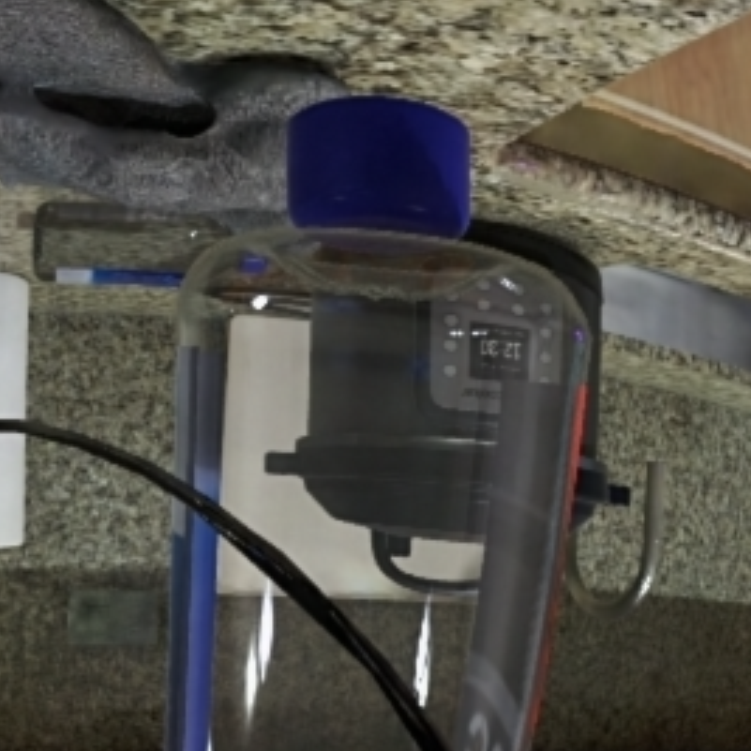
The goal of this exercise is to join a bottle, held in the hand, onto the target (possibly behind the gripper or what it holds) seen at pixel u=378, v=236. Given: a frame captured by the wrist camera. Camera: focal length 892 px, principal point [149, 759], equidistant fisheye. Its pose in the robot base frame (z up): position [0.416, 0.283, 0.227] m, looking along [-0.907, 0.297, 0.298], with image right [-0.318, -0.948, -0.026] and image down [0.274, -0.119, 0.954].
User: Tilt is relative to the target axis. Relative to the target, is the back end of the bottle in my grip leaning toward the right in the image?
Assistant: No
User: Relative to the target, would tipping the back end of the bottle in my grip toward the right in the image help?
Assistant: Yes
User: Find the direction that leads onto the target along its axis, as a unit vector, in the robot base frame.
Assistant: [0.00, 0.00, -1.00]
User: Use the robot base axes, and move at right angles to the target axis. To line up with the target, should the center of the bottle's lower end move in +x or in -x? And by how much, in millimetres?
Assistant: 8.3 mm -x
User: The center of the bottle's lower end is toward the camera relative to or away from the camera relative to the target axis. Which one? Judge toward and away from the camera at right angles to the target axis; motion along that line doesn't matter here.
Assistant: Toward
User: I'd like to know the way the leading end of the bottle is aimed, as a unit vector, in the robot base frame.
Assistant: [0.13, -0.04, -0.99]
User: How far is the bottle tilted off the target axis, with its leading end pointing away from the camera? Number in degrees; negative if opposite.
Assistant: -8
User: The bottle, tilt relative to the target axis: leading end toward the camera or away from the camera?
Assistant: Toward
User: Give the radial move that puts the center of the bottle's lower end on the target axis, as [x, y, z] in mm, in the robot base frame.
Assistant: [-8.3, 1.0, 0.0]
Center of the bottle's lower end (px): [381, 252]
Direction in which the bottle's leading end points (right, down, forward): [0.02, -0.90, -0.43]
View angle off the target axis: 73 deg
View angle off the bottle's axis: 82 deg
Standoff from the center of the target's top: 5.2 mm
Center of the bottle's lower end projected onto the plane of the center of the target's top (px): [381, 222]
